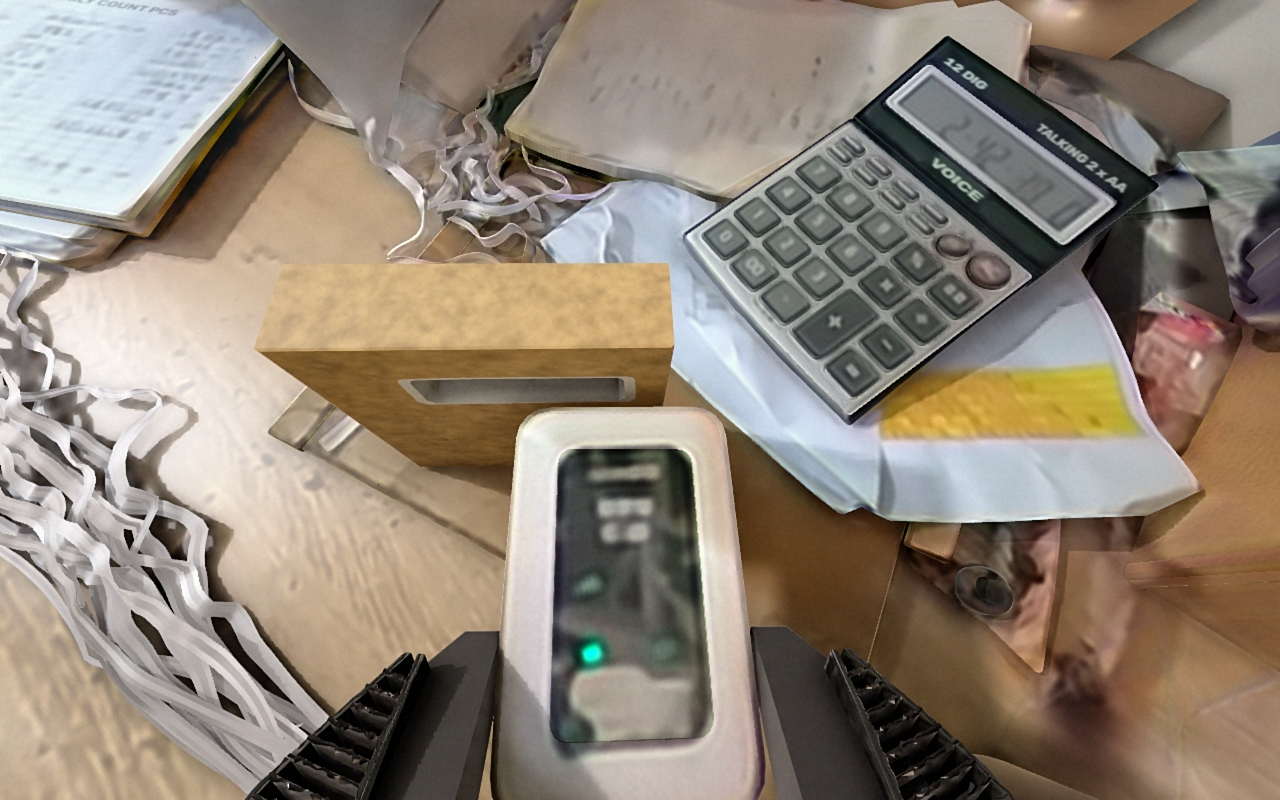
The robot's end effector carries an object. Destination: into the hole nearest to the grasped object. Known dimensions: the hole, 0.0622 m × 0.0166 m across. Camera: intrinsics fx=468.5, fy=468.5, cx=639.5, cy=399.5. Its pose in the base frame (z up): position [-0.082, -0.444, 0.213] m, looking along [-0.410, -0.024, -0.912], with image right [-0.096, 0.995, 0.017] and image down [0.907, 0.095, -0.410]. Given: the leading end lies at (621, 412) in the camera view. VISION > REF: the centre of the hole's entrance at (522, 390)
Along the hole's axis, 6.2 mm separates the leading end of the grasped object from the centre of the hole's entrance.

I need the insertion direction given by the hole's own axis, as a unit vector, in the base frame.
[-0.99, -0.13, 0.00]
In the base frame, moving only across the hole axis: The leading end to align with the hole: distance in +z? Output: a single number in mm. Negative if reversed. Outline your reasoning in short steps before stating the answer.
Move right ≈ -30.0 mm, along [-0.13, 0.98, -0.13]
Move away from the camera ≈ 0.3 mm, along [0.02, -0.12, -0.99]
z: -30.0 × -0.13 + 0.3 × -0.99 = 3.6 mm
=> 3.6
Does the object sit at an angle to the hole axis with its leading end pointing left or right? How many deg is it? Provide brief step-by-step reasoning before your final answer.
Leading end at (621, 412)
50 mm back along its center line: (624, 587)
If it were straight, that would be at (624, 587)
The difference has a component of 1.0 px right
At about 3.76 px/mm, that's 1.0 / 3.76 = 0.3 mm
Its rear end leans asin(0.3 / 50) = 0° that way
=> 0°
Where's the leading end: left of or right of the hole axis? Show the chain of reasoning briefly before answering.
Leading end at (621, 412), hole at (522, 390)
Gap along the axis ≈ 6.2 mm
Pushed straight in, it lands at (621, 393)
Its miss has a component of 98.3 px right
Scale that way ≈ 3.28 px/mm
Offset = 98.3 / 3.28 = 30.0 mm
=> Right
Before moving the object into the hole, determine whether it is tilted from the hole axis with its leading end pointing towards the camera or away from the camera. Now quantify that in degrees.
2° towards
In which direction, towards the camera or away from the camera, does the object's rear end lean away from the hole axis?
Away
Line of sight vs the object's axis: 69°
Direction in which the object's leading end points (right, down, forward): [-0.03, -0.92, 0.38]
